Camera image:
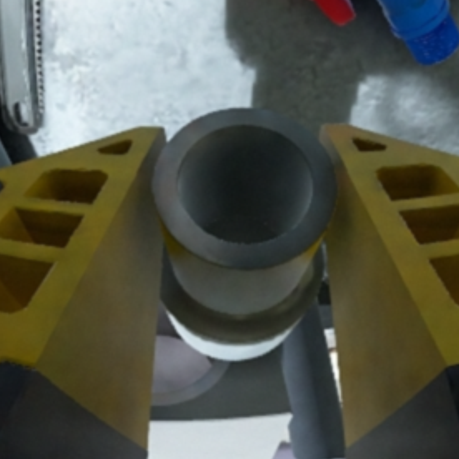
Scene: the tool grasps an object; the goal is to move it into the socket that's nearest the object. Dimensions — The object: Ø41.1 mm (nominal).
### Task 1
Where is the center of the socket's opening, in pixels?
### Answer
(152, 336)

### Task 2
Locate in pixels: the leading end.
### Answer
(233, 298)

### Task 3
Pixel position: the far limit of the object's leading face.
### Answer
(230, 240)

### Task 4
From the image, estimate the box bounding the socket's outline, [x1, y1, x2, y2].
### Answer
[86, 286, 220, 392]

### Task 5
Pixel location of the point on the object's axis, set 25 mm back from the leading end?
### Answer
(235, 278)

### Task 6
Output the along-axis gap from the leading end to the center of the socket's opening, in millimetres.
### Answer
10

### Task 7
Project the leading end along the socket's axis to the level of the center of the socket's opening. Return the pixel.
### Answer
(231, 315)

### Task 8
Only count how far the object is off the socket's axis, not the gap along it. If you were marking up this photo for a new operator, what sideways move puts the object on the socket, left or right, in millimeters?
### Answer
Left, 25 mm

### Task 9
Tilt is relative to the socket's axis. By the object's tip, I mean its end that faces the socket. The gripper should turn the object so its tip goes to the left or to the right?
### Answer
So the tip goes to the left.

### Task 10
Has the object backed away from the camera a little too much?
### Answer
Yes

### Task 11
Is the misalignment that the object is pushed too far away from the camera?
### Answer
Yes

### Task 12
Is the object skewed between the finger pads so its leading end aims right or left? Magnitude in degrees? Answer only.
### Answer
3° left

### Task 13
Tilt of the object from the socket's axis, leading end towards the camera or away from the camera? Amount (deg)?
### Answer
22° away

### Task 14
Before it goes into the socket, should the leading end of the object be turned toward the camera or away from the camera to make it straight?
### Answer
toward
